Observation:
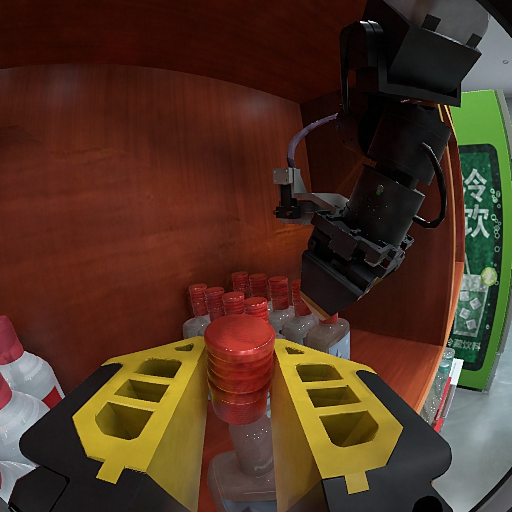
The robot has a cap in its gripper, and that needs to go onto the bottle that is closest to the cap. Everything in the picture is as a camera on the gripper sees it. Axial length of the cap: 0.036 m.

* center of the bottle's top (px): [249, 424]
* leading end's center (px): [239, 405]
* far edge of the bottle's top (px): [246, 411]
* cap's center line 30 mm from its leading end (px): [239, 346]
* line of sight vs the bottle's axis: 43°
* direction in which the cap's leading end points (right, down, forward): [-0.03, 0.95, 0.30]
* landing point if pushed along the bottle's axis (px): [245, 432]

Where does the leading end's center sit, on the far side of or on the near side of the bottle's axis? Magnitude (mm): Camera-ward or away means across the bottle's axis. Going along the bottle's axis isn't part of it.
near side, 4.1 mm

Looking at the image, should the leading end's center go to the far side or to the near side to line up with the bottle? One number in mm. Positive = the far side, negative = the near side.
+4.1

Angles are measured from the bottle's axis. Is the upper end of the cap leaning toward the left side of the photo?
No

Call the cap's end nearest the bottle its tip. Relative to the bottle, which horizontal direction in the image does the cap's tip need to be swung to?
Right

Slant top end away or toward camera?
away

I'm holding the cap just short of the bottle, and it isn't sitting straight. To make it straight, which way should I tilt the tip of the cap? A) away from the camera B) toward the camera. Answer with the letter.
B
